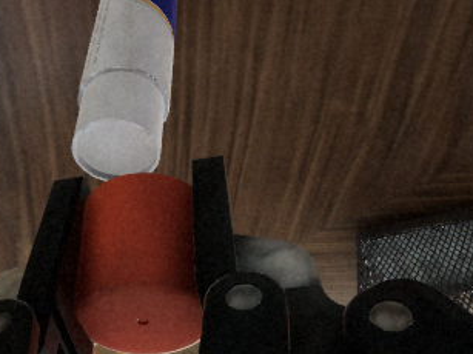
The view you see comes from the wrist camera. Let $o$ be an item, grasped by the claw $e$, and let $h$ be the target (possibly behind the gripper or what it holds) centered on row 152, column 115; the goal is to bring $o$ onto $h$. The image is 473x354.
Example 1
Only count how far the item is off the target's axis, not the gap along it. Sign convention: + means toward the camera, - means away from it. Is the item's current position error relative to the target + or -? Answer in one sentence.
The error is +.

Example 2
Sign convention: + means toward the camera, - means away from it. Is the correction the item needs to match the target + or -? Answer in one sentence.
The correction is -.

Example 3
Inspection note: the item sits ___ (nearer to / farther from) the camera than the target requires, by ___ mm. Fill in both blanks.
Nearer to, 10 mm

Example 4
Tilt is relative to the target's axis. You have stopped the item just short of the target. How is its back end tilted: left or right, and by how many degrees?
Right, 3°

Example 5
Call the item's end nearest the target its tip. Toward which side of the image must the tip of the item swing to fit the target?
Right

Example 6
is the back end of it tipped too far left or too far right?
right

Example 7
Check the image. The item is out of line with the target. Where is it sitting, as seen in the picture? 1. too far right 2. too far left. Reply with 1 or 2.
1
